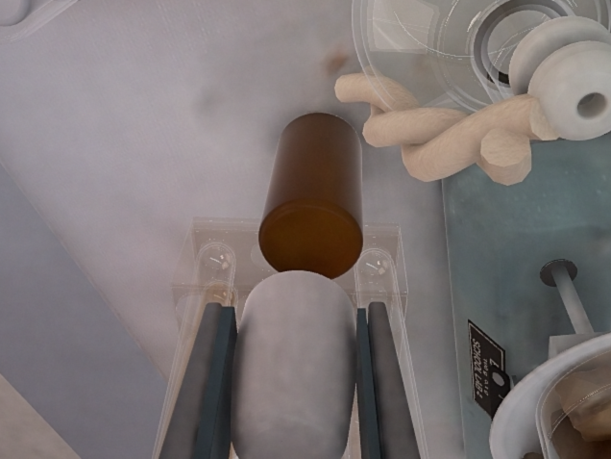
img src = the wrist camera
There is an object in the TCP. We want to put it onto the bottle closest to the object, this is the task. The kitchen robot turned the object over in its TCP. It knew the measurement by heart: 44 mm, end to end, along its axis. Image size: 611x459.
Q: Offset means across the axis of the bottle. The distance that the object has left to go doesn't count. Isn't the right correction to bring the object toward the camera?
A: Yes

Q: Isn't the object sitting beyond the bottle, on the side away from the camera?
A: Yes

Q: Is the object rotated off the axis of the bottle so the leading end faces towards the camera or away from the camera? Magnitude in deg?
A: away, 8°

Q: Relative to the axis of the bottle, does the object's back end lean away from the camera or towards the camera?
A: towards
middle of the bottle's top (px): (310, 247)
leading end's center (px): (299, 316)
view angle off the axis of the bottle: 40°
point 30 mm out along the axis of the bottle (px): (305, 322)
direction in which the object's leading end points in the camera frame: [0.05, -0.42, 0.90]
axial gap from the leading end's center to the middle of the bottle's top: 25 mm
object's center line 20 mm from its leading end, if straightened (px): (293, 378)
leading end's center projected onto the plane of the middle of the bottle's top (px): (304, 254)
